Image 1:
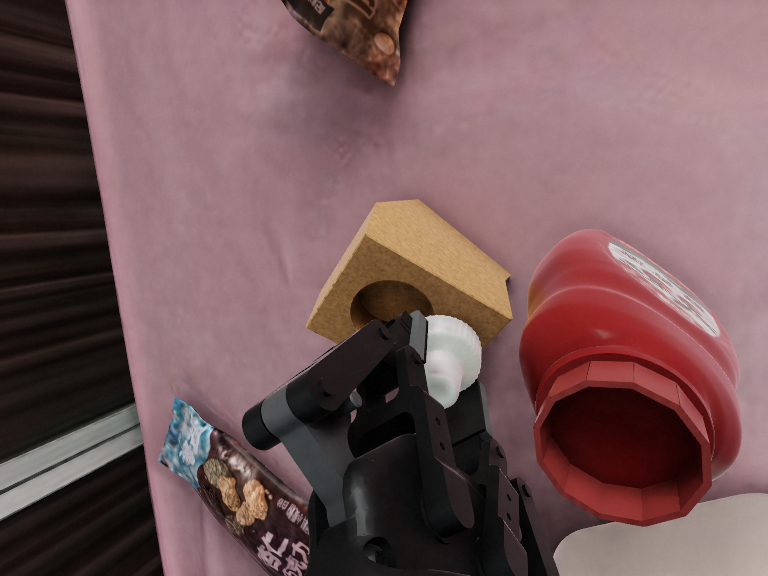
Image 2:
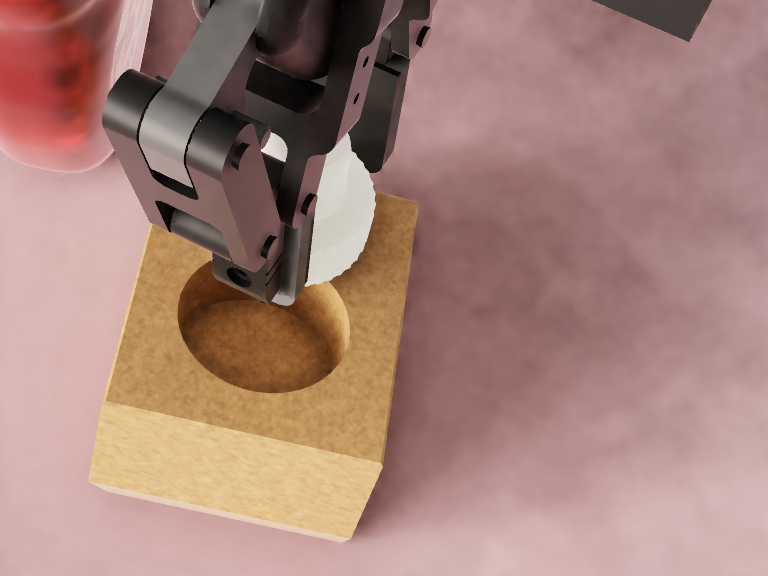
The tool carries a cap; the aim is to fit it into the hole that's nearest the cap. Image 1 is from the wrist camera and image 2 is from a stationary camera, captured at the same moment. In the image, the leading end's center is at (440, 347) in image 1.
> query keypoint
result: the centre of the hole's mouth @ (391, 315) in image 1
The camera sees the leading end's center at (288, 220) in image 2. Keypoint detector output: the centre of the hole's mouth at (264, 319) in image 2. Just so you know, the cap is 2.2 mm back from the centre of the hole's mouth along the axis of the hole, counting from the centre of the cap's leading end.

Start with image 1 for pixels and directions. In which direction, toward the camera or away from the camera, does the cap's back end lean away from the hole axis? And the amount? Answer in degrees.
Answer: toward, 3°
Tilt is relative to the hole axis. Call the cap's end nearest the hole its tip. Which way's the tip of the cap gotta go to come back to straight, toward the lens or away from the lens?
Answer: Toward
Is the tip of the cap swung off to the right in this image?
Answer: Yes.
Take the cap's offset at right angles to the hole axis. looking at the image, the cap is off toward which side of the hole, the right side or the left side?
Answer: the right side
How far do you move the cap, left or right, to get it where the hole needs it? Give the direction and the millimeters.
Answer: 26 mm left
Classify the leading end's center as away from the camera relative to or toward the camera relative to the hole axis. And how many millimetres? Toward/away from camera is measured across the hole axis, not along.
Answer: away, 15 mm
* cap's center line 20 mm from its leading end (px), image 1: (437, 373)
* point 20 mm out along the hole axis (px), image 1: (387, 342)
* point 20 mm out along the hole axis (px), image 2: (279, 269)
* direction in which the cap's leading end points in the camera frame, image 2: [-0.20, 0.53, 0.83]
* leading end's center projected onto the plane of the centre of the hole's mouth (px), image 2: (286, 226)
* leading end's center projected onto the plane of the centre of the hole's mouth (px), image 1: (440, 344)
